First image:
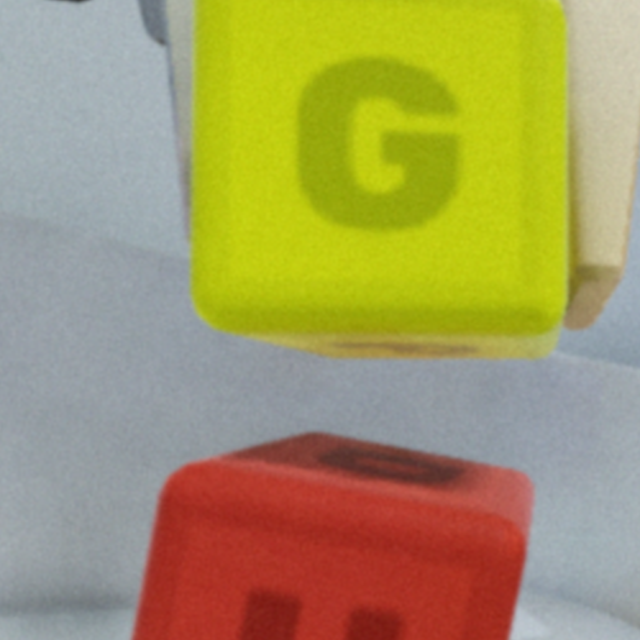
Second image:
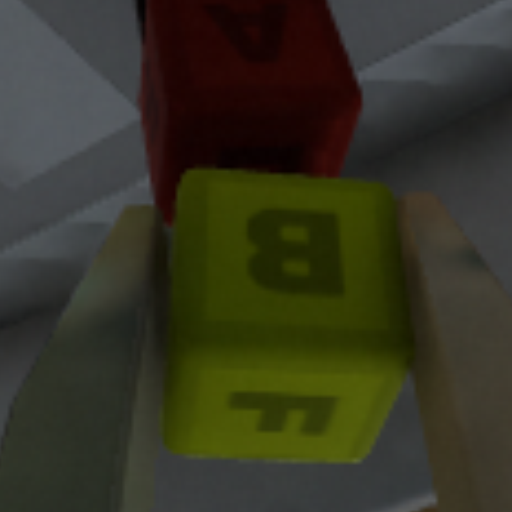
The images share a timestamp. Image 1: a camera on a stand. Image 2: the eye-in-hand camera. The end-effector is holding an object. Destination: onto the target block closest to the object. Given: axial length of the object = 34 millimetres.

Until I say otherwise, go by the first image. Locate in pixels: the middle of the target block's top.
x=393, y=466
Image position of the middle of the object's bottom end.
x=415, y=349
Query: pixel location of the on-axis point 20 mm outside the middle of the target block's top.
x=427, y=298
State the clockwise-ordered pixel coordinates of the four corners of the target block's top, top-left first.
x=166, y=459, x=308, y=426, x=533, y=470, x=522, y=525
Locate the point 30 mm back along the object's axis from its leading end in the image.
x=416, y=95
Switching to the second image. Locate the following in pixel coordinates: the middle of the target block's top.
x=259, y=171
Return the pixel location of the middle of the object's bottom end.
x=275, y=235
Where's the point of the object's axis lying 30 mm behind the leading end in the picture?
x=279, y=391
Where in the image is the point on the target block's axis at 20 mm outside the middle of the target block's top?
x=283, y=265
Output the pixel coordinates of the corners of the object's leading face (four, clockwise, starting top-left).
x=184, y=159, x=392, y=176, x=351, y=298, x=171, y=286
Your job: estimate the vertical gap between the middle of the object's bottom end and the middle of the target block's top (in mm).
14 mm
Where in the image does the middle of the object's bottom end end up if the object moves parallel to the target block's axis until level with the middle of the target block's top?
x=258, y=171
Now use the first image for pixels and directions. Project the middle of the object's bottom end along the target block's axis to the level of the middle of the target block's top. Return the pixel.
x=392, y=465
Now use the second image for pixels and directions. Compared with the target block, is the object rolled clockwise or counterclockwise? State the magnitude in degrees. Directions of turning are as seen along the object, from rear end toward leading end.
counterclockwise, 1°
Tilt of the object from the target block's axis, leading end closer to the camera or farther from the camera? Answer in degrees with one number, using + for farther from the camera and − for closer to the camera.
7
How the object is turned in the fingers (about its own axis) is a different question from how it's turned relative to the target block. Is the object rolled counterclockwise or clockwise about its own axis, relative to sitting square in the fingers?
clockwise
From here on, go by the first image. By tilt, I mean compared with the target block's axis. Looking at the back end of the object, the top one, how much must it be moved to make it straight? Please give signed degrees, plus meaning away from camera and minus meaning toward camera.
-6°
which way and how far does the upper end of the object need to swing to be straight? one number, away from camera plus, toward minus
-6°
